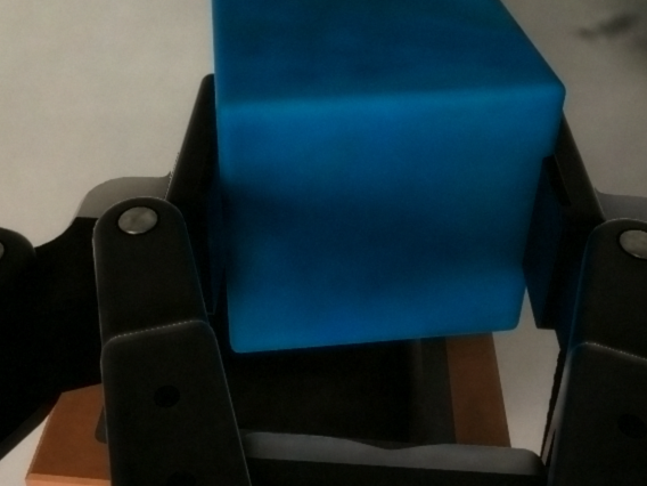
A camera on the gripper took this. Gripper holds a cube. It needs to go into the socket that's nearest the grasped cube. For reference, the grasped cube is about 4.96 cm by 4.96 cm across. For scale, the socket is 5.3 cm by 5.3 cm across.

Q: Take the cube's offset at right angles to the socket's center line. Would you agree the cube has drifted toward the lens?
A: No
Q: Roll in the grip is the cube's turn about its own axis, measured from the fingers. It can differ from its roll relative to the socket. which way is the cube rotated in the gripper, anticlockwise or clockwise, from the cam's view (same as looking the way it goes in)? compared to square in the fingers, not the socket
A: anticlockwise
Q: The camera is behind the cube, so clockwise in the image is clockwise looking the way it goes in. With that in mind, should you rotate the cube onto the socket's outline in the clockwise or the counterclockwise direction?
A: Rotate it in the clockwise direction.
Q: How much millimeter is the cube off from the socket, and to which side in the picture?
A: 12.3 mm to the right
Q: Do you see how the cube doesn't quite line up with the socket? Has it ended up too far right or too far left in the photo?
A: It's ended up too far right.
